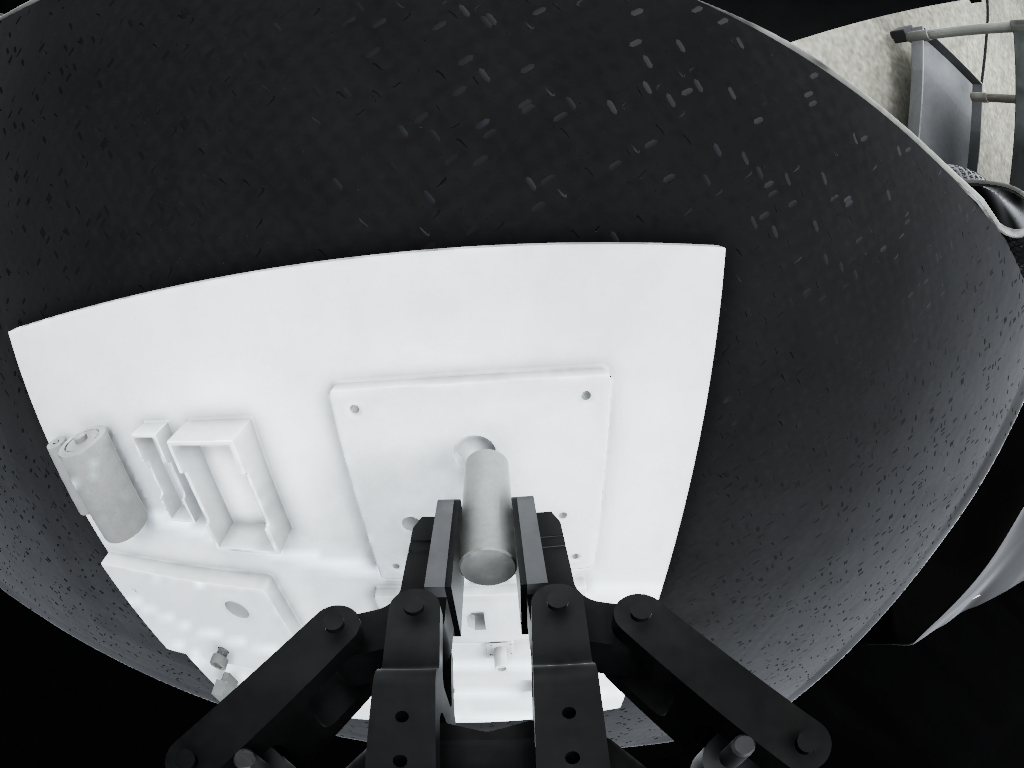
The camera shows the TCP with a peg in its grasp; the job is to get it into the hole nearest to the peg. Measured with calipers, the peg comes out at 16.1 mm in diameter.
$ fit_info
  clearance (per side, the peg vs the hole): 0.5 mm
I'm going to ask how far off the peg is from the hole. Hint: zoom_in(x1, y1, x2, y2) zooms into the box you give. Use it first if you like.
zoom_in(380, 370, 630, 620)
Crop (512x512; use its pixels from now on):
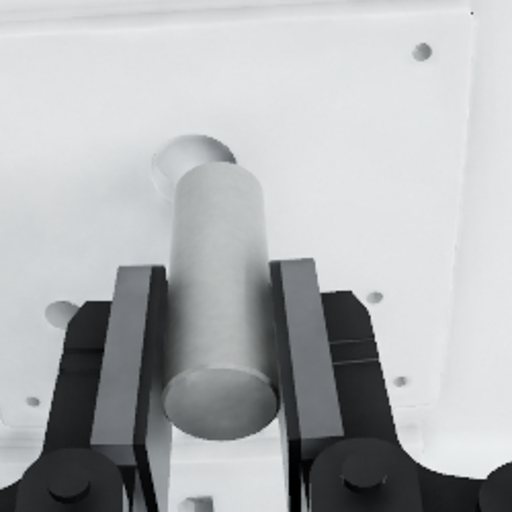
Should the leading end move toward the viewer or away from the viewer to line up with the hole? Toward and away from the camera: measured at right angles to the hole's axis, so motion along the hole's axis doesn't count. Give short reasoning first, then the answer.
Leading end at (218, 198), hole at (193, 171)
Gap along the axis ≈ 18.4 mm
Pushed straight in, it lands at (217, 142)
Its miss has a component of 29.0 px toward the viewer
Scale that way ≈ 4.24 px/mm
Offset = 29.0 / 4.24 = 6.8 mm
Answer: Away
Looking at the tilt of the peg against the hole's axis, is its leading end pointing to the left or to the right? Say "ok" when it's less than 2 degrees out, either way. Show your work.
Leading end at (218, 198)
30 mm back along its center line: (219, 311)
If it were straight, that would be at (222, 313)
The difference has a component of 2.5 px to the left
At about 6.63 px/mm, that's 2.5 / 6.63 = 0.4 mm
Its back end leans asin(0.4 / 30) = 1° that way, so its leading end points to the right
Answer: ok
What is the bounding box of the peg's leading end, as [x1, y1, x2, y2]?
[173, 160, 263, 233]
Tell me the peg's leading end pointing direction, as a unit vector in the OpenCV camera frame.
[-0.05, -0.41, 0.91]
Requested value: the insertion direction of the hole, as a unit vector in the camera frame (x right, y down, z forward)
[-0.06, -0.43, 0.90]
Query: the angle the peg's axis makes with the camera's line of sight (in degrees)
35
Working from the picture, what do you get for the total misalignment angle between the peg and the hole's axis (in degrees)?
1
